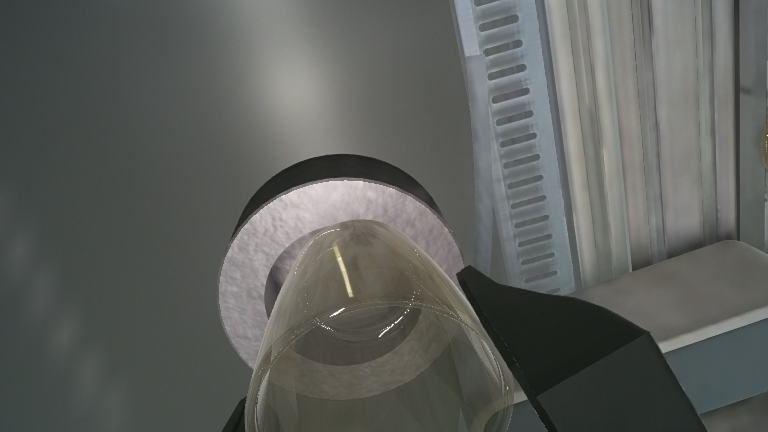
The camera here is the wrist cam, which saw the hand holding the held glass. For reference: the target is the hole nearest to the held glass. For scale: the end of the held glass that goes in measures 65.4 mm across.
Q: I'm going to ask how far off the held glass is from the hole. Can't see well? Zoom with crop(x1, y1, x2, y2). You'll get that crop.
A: crop(100, 12, 520, 432)
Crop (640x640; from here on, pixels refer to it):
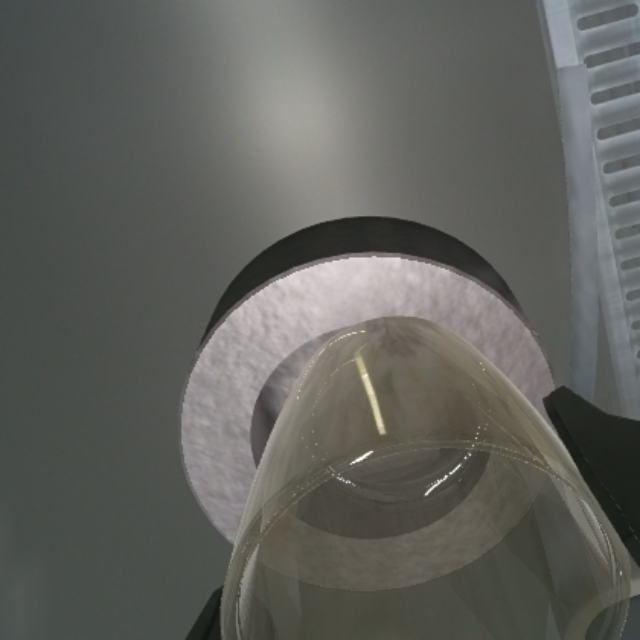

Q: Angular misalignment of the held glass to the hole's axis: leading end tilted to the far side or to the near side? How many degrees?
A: 1° to the near side

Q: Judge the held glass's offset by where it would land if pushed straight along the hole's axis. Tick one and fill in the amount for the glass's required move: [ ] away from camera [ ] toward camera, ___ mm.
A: Away from camera, 16 mm

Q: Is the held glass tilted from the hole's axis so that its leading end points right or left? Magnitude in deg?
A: 1° left

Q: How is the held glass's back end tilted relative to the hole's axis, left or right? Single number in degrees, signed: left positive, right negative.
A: -1

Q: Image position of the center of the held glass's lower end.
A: (394, 408)

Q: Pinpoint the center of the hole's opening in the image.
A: (373, 436)

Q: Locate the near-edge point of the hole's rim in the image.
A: (363, 324)

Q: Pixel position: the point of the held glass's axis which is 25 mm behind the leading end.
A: (403, 457)

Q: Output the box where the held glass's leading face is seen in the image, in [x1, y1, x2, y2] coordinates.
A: [292, 314, 494, 495]

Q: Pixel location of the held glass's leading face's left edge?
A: (292, 419)

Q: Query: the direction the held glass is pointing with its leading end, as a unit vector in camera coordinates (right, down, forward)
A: [-0.12, -0.36, 0.92]

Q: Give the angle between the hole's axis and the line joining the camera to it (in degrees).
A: 29

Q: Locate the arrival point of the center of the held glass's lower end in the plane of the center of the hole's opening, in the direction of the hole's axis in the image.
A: (392, 386)
